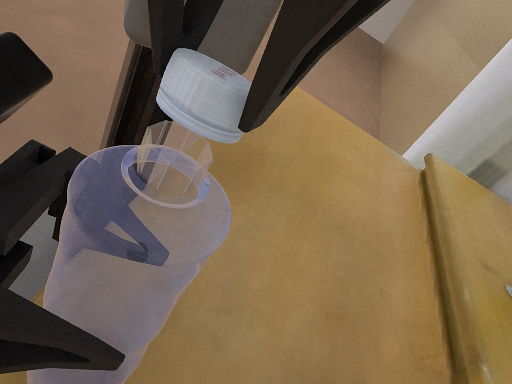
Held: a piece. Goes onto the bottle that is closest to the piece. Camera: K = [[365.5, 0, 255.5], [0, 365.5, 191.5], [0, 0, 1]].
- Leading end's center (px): [198, 118]
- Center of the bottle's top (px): [181, 143]
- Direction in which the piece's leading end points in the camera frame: [-0.49, 0.79, 0.38]
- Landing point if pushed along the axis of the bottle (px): [183, 152]
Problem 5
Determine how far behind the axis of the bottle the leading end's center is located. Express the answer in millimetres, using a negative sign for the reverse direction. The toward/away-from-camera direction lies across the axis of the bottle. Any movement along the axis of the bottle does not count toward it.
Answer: -4.3
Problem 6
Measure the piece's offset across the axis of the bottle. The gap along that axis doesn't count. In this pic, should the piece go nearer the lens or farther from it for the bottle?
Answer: Farther
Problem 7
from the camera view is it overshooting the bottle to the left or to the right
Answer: to the right
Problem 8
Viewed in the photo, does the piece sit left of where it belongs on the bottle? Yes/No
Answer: No
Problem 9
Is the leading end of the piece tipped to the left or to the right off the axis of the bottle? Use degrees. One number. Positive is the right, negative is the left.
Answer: -1
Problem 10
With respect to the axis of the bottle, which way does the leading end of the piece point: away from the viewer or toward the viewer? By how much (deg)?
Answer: 14 degrees toward
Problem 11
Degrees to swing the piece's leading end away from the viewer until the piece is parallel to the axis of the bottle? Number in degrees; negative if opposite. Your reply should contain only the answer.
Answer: +14
